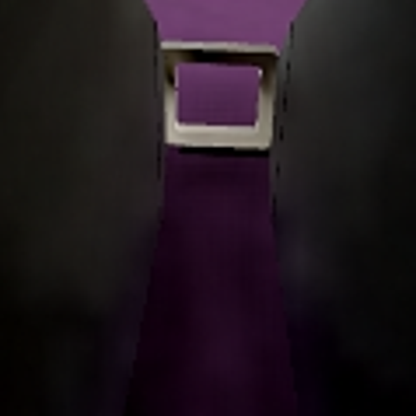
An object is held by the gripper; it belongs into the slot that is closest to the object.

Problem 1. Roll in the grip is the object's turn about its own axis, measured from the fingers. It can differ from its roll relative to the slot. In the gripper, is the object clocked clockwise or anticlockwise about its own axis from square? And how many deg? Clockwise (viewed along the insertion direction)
Clockwise, 1 degree
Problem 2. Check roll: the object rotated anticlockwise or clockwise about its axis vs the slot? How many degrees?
Anticlockwise, 1 degree
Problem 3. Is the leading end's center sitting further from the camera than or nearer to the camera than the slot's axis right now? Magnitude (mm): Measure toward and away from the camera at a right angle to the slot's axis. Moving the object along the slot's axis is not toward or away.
Nearer, 3.2 mm
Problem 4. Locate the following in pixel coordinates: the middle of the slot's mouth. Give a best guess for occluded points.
(255, 148)
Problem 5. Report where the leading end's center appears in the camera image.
(215, 142)
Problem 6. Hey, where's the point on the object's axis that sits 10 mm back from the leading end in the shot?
(218, 71)
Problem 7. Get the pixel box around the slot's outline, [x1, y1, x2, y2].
[194, 138, 315, 158]
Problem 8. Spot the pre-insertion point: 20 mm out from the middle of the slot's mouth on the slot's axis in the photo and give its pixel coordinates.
(264, 8)
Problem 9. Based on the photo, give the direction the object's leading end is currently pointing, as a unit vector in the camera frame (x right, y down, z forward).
[0.00, 0.89, 0.46]
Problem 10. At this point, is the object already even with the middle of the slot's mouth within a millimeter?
No
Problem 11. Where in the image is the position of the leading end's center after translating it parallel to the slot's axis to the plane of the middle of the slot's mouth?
(214, 162)
